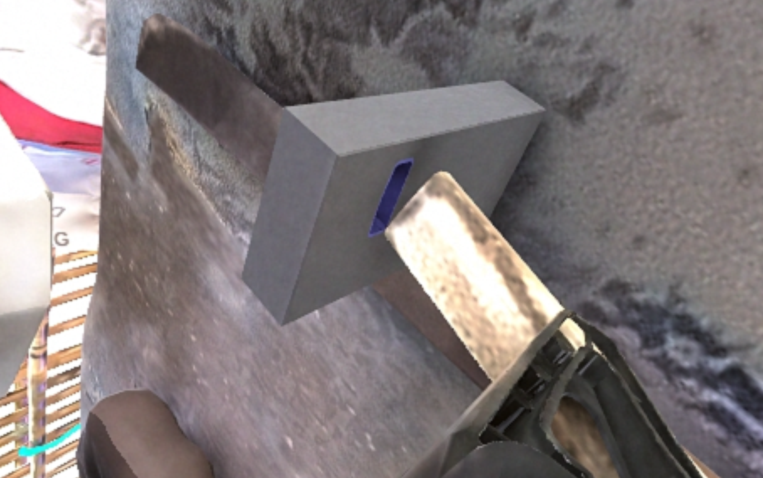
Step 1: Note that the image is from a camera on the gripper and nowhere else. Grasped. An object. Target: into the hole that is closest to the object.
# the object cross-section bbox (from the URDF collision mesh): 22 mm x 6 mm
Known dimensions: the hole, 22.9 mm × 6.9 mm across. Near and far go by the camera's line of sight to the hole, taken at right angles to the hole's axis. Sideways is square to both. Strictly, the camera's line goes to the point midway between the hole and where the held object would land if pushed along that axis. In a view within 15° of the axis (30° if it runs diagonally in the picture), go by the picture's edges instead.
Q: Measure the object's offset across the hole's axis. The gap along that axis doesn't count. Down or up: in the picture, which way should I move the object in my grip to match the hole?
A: down

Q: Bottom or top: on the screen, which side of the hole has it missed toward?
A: top

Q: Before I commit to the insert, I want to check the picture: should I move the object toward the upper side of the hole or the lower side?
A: Move it toward the lower side in the picture.

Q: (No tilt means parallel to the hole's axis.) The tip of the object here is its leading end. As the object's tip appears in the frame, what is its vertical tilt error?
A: Tip tilted up

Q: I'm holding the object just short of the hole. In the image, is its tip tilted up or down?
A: Up

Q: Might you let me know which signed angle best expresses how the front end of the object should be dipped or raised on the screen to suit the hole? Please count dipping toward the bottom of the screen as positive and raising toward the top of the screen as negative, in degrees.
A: +10°

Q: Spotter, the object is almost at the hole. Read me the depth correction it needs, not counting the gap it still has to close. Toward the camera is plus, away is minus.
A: -4.1 mm

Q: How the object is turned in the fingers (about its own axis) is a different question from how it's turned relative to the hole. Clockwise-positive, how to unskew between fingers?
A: -7°

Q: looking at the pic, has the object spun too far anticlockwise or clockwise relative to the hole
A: clockwise
